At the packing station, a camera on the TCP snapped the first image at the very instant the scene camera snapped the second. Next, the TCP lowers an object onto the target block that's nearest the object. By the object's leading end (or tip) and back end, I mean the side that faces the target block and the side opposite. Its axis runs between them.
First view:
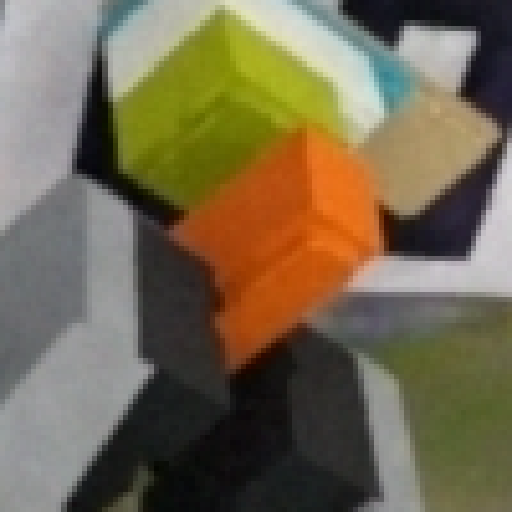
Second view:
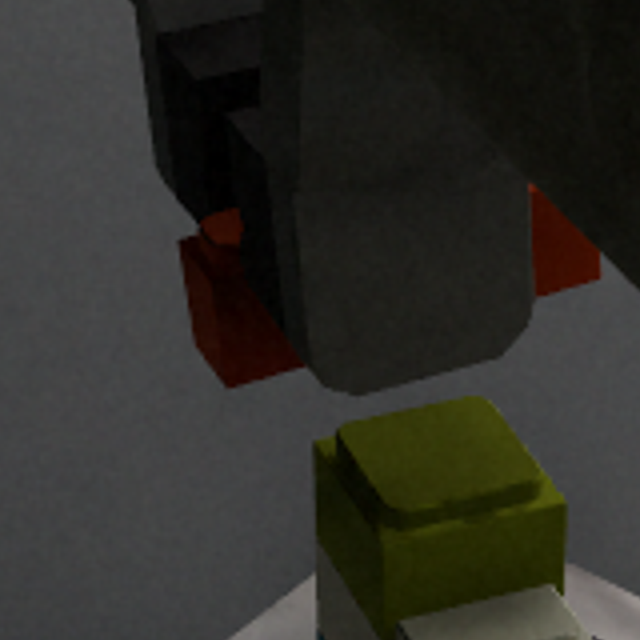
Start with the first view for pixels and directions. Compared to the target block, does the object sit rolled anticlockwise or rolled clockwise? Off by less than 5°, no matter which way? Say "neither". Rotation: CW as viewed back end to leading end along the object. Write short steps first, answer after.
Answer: Across its leading end, its midline runs from (176, 224) to (242, 266)
Matched to the target block, that would run from (177, 223) to (241, 266)
So it's rolled about 1° anticlockwise
Answer: neither

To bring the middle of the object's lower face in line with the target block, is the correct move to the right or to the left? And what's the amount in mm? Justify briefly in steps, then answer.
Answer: Leading end at (209, 245), target block at (240, 173)
Gap along the axis ≈ 10.6 mm
Pushed straight on, it lands at (194, 160)
Its miss has a component of 42.4 px to the left
Scale that way ≈ 10.75 px/mm
Offset = 42.4 / 10.75 = 3.9 mm
Answer: 3.9 mm right

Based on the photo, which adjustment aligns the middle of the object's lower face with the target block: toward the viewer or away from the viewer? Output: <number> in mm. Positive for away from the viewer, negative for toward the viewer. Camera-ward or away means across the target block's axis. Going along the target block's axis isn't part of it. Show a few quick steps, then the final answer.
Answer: The first view: leading end at (209, 245), target block at (240, 173)
The second view: leading end at (400, 312), target block at (438, 450)
Let g be the gap along the axis, d the offset away from the first view's camera, and s the offset to the right in the first view
s ≈ -3.9 mm
In the first view it looks 5.4 mm out along the axis: 0.69 g + 0.72 d + 0.01 s = 5.4
In the second view it looks 10.9 mm out along the axis: 0.83 g - 0.54 d - 0.16 s = 10.9
Solving: g = 10.7 mm, d = -2.7 mm
Answer: +2.7
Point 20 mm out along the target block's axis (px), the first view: (275, 342)
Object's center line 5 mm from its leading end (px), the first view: (211, 290)
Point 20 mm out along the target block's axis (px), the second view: (439, 233)
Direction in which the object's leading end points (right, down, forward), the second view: [0.06, 0.85, 0.52]
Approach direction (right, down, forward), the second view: [-0.04, 0.85, 0.53]
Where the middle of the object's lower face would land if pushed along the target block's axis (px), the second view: (401, 425)

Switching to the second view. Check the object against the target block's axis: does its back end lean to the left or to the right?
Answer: Left

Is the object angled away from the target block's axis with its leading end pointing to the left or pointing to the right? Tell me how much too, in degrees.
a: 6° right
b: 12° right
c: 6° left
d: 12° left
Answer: a
